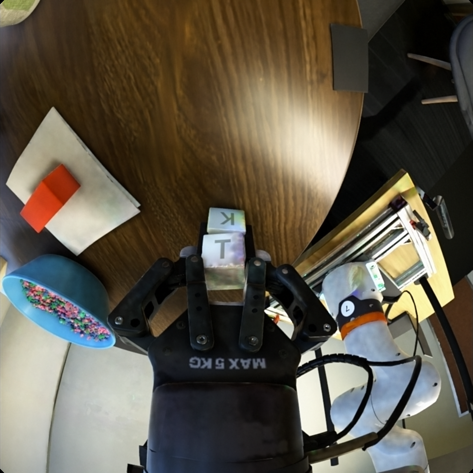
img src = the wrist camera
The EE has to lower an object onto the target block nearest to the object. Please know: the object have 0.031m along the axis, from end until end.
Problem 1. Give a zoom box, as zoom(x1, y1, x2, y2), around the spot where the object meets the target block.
zoom(180, 210, 280, 310)
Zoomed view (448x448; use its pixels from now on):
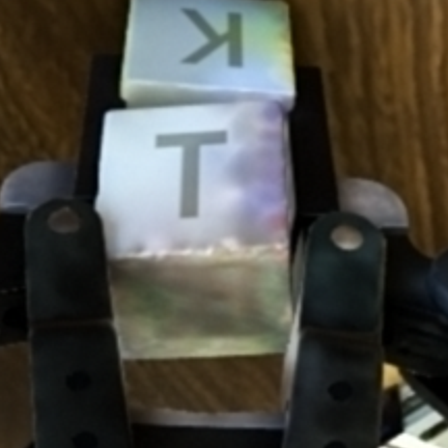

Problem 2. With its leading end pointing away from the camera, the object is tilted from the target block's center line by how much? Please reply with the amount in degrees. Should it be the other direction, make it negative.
-4.0

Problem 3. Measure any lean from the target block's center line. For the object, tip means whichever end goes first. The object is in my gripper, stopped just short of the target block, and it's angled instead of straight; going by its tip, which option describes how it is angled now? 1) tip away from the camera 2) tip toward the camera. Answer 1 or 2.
2

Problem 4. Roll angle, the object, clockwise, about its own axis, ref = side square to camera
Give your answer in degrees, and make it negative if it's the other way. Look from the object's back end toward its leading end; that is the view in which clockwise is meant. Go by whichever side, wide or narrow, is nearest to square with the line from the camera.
-6.9

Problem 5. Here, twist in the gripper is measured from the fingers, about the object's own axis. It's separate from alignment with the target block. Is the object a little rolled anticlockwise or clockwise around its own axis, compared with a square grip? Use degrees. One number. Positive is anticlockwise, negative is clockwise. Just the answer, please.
+10.0

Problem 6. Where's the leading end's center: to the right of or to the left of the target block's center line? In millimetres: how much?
Right, 0.1 mm

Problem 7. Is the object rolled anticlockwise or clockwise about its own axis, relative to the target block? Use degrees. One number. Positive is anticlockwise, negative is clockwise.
+10.4

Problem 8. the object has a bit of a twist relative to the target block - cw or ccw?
ccw

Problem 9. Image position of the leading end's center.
[201, 162]

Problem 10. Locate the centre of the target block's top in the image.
[201, 151]

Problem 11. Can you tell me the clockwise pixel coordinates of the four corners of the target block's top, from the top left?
[120, 81], [296, 94], [274, 213], [116, 202]

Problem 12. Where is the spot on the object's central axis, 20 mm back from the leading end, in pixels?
[199, 254]

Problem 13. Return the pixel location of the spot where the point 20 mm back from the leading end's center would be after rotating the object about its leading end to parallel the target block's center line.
[199, 249]

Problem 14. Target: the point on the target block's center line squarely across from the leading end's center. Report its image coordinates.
[201, 163]

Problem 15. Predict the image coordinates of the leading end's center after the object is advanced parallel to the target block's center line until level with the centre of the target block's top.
[202, 150]
